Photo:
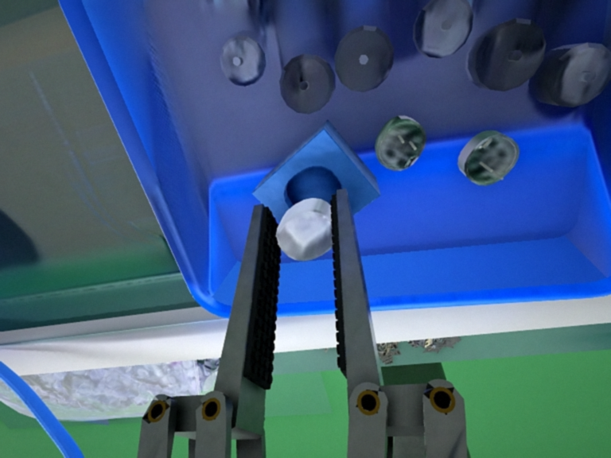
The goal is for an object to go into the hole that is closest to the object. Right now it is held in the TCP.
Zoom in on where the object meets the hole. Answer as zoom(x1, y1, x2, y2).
zoom(250, 140, 380, 270)
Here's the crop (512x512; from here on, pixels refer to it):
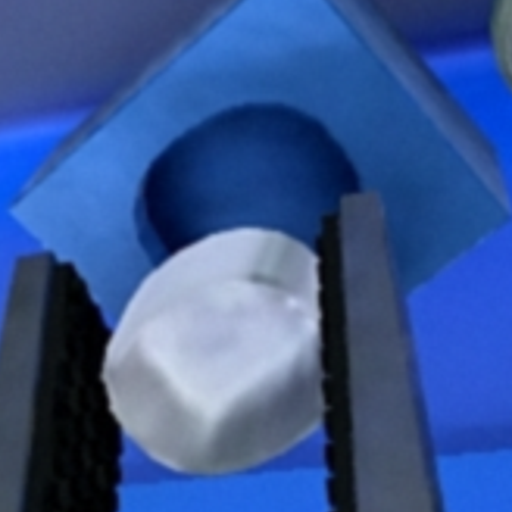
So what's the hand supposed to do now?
Shift the object 0.28 cm left and 0.97 cm closer to the camera. Then slide it straight in.
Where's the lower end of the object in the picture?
(236, 326)
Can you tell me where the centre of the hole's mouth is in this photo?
(246, 209)
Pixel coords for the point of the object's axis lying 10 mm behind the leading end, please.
(225, 361)
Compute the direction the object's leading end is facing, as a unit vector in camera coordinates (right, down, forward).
[0.13, -0.43, 0.89]
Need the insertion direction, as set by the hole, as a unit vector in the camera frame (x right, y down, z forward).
[0.12, -0.43, 0.90]
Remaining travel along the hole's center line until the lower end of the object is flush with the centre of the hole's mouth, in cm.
1.47 cm
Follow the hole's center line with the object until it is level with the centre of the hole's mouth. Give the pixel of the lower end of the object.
(247, 281)
